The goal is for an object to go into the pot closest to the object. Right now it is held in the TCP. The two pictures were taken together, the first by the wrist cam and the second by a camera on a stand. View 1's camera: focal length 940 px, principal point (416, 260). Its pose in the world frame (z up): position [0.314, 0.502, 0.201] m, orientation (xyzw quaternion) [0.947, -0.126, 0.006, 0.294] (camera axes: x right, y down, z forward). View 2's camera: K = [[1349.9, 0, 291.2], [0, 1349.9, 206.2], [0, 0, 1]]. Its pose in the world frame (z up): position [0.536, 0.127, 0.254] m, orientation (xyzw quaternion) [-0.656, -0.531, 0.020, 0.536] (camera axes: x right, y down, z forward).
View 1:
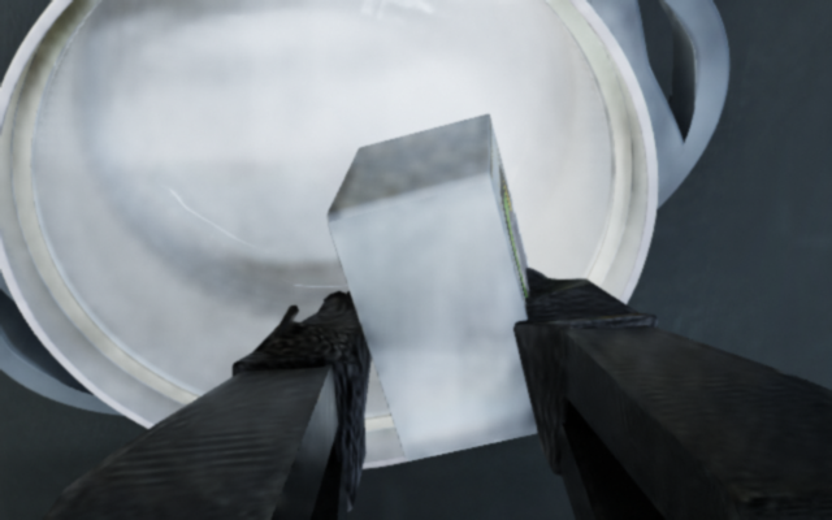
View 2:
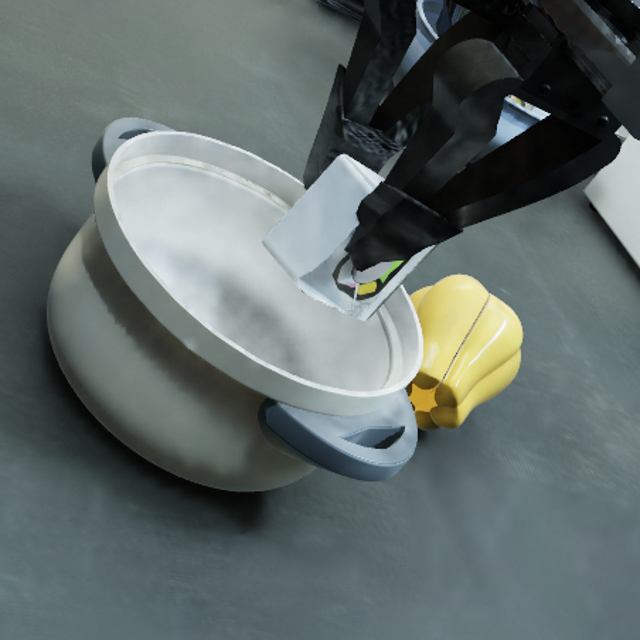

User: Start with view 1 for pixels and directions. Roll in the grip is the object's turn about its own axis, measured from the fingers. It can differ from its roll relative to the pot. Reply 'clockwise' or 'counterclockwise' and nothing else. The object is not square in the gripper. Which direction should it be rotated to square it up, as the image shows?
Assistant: clockwise
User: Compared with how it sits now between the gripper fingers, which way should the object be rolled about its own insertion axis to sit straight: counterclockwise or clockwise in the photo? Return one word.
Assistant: clockwise
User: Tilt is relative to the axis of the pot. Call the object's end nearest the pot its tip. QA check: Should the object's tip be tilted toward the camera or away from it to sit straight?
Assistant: The tip should be tilted 13° toward the camera.
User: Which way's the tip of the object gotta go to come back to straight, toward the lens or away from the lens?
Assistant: Toward
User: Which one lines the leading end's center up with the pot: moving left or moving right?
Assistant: left
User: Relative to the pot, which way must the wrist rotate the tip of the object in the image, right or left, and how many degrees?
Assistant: Left, 8 degrees
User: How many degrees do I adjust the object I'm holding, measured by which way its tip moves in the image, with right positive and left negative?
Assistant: -8°
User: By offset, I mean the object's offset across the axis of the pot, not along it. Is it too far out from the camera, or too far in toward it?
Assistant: Too far in toward the camera, 2.2 mm.
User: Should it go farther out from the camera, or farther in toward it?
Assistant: Farther out from the camera, 2.2 mm.
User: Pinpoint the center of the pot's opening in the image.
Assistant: (333, 235)
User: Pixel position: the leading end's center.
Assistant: (454, 236)
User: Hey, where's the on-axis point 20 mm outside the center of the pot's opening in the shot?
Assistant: (334, 301)
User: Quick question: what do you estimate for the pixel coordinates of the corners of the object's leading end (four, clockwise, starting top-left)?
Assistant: (360, 145), (489, 111), (543, 321), (423, 348)
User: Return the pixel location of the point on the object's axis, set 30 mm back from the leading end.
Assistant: (448, 309)
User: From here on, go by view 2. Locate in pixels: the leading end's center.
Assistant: (313, 284)
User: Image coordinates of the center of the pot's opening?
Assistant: (271, 255)
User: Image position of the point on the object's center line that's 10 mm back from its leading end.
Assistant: (335, 260)
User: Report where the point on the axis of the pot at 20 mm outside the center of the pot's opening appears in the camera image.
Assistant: (306, 209)
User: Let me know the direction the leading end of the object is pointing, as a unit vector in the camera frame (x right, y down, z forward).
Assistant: [-0.66, 0.73, 0.19]
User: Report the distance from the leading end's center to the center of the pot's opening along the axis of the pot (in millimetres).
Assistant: 8.3 mm
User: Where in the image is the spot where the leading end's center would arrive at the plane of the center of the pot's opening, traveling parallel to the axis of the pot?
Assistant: (298, 303)
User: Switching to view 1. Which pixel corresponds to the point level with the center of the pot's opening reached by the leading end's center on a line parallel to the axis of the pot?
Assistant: (449, 211)
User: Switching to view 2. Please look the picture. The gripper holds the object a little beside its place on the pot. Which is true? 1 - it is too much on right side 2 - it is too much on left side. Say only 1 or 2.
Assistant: 1
